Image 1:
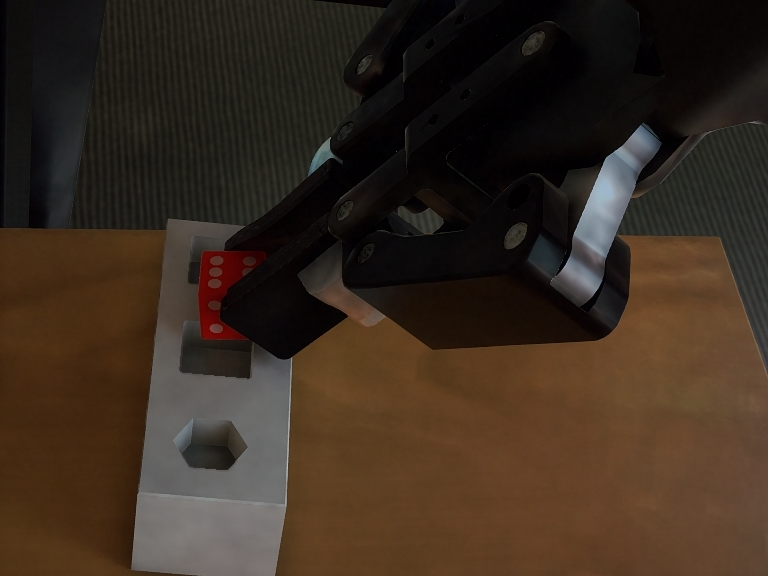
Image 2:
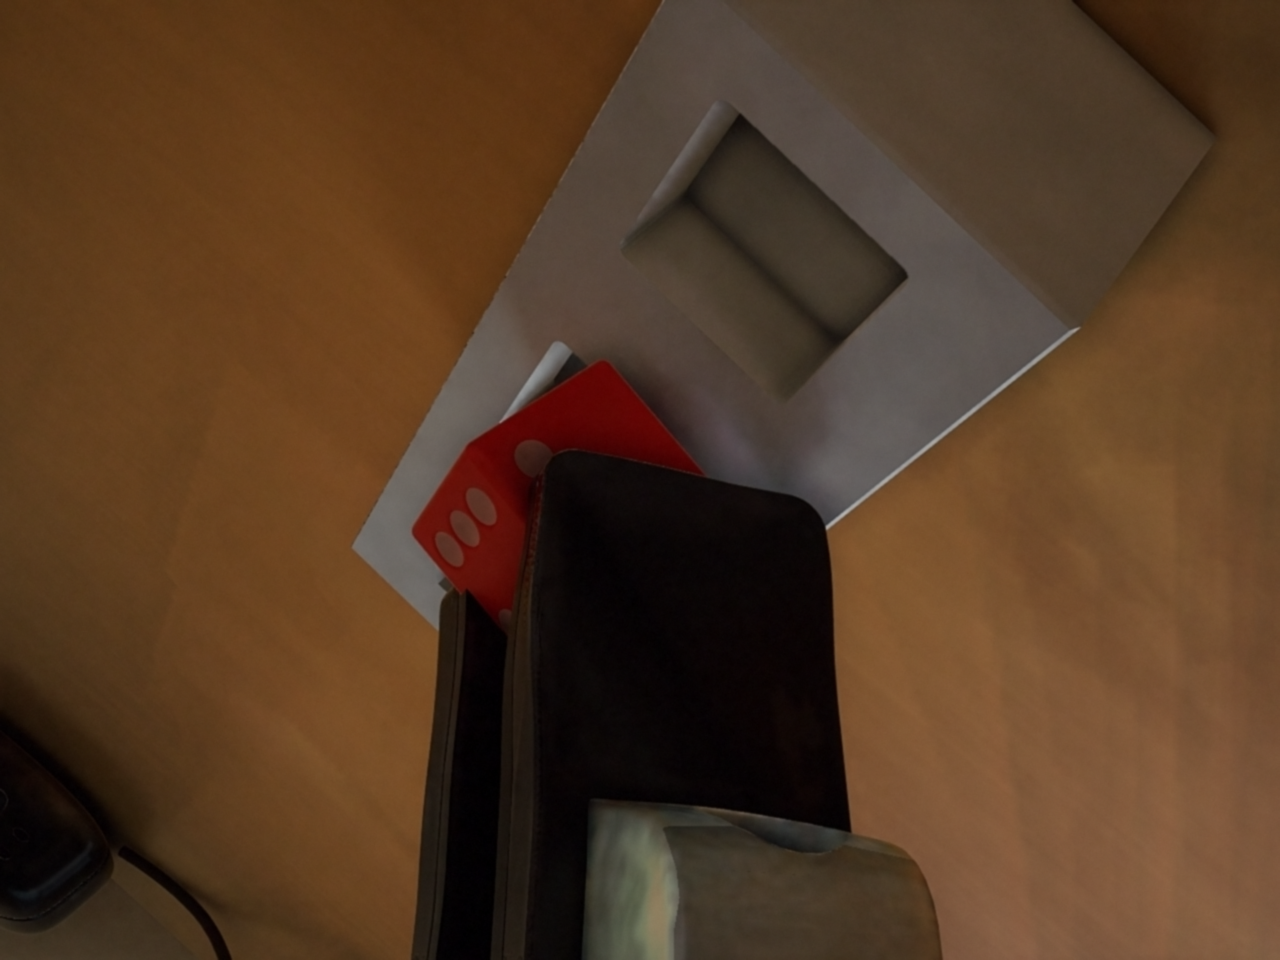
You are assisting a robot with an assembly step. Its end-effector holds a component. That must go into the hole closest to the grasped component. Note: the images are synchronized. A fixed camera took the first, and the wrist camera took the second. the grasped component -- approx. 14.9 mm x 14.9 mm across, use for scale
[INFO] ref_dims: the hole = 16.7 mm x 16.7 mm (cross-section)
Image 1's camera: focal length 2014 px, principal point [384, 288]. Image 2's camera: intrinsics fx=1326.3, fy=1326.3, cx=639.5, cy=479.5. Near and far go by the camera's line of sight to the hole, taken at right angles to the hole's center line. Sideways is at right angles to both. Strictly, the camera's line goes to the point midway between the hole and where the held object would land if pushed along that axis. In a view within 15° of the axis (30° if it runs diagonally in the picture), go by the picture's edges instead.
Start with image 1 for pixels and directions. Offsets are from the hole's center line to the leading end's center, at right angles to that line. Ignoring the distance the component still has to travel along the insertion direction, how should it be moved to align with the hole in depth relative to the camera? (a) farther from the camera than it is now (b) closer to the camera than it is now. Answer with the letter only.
b
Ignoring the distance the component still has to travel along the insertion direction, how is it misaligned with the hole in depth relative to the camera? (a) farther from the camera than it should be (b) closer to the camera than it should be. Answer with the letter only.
a
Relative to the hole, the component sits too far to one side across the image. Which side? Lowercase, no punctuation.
right
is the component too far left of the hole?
no
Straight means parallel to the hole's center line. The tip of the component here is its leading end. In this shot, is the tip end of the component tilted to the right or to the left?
It's tilted to the right.
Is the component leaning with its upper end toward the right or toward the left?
Its upper end is leaning toward the left.
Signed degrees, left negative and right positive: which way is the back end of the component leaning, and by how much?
-7°
